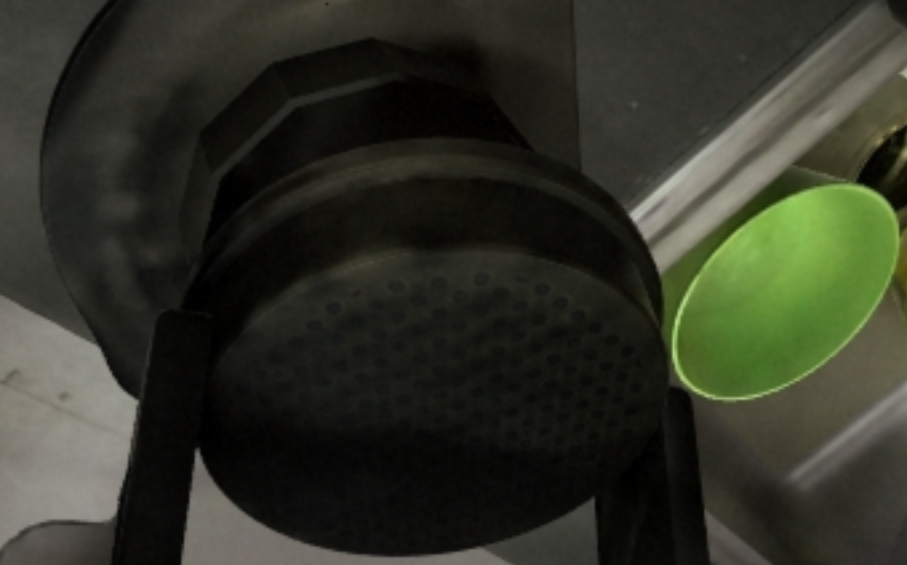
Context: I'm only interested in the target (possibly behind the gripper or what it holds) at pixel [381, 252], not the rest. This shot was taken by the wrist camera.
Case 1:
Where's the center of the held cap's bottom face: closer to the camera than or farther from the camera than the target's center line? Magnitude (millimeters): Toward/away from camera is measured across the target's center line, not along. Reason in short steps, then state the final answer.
Leading end at [424, 342], target at [381, 252]
Gap along the axis ≈ 21.2 mm
Pushed straight on, it lands at [386, 269]
Its miss has a component of 17.9 px farther from the camera
Scale that way ≈ 4.69 px/mm
Offset = 17.9 / 4.69 = 3.8 mm
Answer: 3.8 mm farther
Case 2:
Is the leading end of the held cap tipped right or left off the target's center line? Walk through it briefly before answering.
Leading end at [424, 342]
10 mm back along its center line: [432, 389]
If it were straight, that would be at [446, 382]
The difference has a component of 14.7 px left
At about 6.74 px/mm, that's 14.7 / 6.74 = 2.2 mm
Its back end leans asin(2.2 / 10) = 13° that way, so its leading end points right
Answer: Right
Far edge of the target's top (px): [442, 369]
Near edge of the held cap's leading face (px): [324, 154]
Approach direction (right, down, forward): [-0.35, -0.60, 0.72]
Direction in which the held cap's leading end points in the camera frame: [-0.16, -0.70, 0.70]
